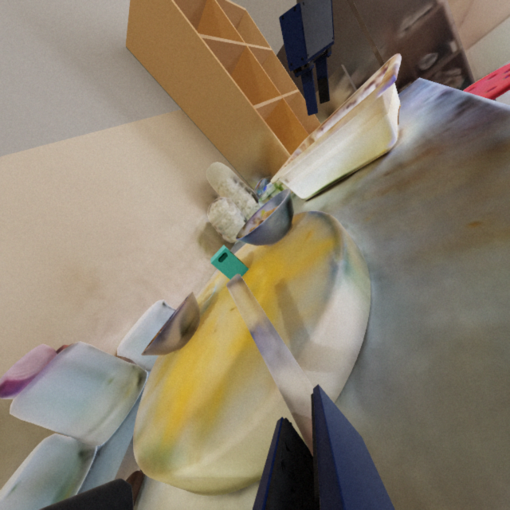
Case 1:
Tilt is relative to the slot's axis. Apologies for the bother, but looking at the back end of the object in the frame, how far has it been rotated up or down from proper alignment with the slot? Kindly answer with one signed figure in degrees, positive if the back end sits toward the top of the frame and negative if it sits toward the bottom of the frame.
-21°
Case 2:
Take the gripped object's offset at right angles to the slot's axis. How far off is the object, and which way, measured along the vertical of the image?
7 mm toward the top
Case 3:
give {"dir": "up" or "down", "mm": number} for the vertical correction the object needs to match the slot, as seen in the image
{"dir": "down", "mm": 7}
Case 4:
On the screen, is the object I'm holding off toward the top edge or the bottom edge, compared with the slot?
top
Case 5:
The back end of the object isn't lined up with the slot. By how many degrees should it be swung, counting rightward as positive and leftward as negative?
-13°
